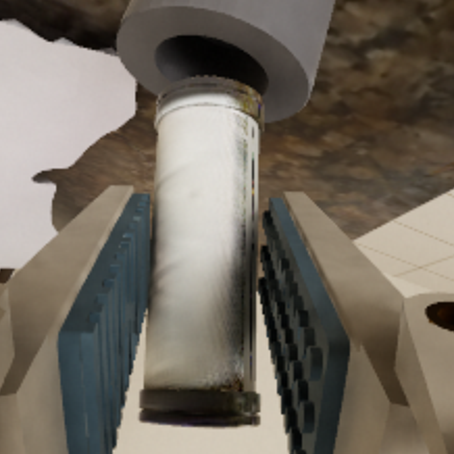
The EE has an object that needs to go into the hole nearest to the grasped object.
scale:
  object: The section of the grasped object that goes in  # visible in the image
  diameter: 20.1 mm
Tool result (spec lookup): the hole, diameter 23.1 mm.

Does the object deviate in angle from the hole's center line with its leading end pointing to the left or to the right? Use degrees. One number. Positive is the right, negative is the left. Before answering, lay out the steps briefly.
Leading end at [210, 102]
50 mm back along its center line: [201, 373]
If it were straight, that would be at [127, 361]
The difference has a component of 74.0 px to the right
At about 6.02 px/mm, that's 74.0 / 6.02 = 12.3 mm
Its tail end leans asin(12.3 / 50) = 14° that way, so its leading end points to the left
So: -14
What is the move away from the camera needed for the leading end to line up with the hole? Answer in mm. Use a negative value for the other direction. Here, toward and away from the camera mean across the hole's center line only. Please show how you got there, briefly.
Leading end at [210, 102], hole at [210, 71]
Gap along the axis ≈ 7.1 mm
Pushed straight in, it lands at [220, 72]
Its miss has a component of 2.1 px nearer to the camera
Scale that way ≈ 2.64 px/mm
Offset = 2.1 / 2.64 = 0.8 mm
So: 0.8
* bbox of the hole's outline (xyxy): [154, 34, 268, 103]
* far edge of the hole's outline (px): [201, 98]
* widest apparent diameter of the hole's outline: 119 px
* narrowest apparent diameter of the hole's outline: 61 px
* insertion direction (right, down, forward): [0.27, -0.94, 0.23]
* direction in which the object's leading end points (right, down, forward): [0.02, -0.97, 0.23]
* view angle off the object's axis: 60°
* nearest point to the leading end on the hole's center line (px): [200, 101]
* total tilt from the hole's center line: 14°
